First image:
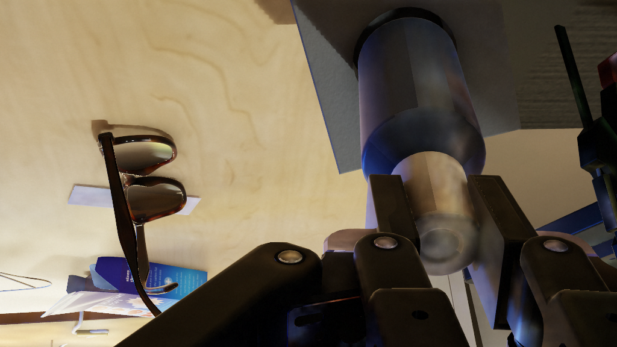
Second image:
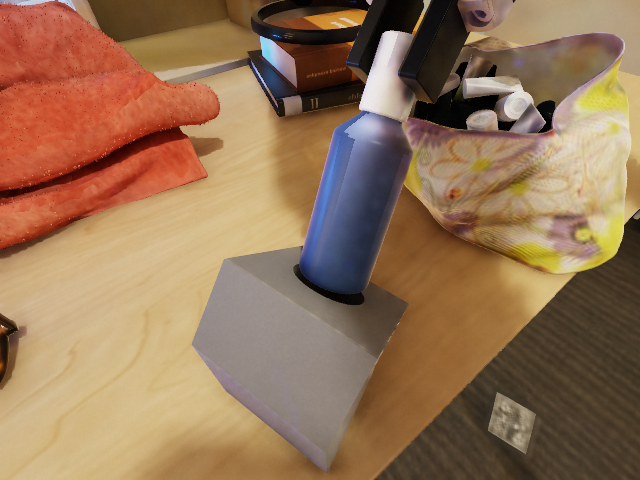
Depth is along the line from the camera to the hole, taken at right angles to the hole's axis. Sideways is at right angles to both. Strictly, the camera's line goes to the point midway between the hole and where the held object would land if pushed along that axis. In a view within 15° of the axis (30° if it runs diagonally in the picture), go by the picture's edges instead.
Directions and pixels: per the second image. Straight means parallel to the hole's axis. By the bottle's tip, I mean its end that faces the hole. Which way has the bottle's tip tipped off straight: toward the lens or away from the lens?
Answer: Away from the lens, by 8°.
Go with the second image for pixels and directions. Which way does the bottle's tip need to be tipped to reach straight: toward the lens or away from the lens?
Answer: Toward the lens, by 8°.
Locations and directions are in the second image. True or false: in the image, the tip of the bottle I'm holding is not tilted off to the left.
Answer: True
